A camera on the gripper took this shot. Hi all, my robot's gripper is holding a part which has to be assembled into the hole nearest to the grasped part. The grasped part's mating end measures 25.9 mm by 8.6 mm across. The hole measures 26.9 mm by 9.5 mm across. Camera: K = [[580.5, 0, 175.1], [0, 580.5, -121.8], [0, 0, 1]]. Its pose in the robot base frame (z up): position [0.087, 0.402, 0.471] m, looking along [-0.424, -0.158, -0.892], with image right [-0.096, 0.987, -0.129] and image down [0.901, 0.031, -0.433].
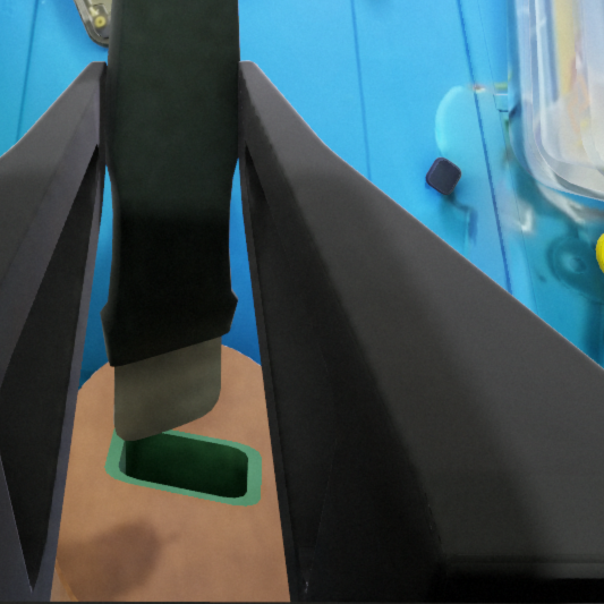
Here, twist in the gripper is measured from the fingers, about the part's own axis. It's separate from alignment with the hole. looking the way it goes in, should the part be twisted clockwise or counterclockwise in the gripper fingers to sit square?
clockwise
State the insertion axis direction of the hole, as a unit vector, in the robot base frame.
[0.83, 0.00, -0.55]
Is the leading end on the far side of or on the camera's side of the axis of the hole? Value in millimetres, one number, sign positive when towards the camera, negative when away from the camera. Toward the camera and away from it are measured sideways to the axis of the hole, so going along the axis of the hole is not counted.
10.6
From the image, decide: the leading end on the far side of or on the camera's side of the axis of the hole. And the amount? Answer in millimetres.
camera's side, 10.6 mm
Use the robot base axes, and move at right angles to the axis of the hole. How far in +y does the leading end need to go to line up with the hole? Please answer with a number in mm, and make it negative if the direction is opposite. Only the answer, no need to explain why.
1.5
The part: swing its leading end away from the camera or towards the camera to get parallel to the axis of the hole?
away
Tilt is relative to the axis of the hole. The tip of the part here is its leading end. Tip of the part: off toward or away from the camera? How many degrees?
Toward, 8°
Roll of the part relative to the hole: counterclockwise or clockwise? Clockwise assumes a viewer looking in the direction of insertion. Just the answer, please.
counterclockwise
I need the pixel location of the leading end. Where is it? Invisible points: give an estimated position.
(168, 429)
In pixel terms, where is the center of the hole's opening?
(183, 462)
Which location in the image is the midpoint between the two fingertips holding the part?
(172, 86)
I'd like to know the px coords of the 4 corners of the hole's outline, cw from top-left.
(127, 426), (248, 449), (246, 501), (116, 475)
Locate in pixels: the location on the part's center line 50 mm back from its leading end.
(173, 163)
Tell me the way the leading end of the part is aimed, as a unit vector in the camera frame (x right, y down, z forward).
[-0.02, 1.00, 0.00]
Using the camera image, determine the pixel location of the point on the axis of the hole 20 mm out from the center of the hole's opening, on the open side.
(184, 379)
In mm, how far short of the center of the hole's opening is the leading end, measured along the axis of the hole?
21.3 mm
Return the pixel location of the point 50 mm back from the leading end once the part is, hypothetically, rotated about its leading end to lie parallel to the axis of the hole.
(170, 186)
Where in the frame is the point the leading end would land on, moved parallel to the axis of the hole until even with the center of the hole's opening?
(167, 523)
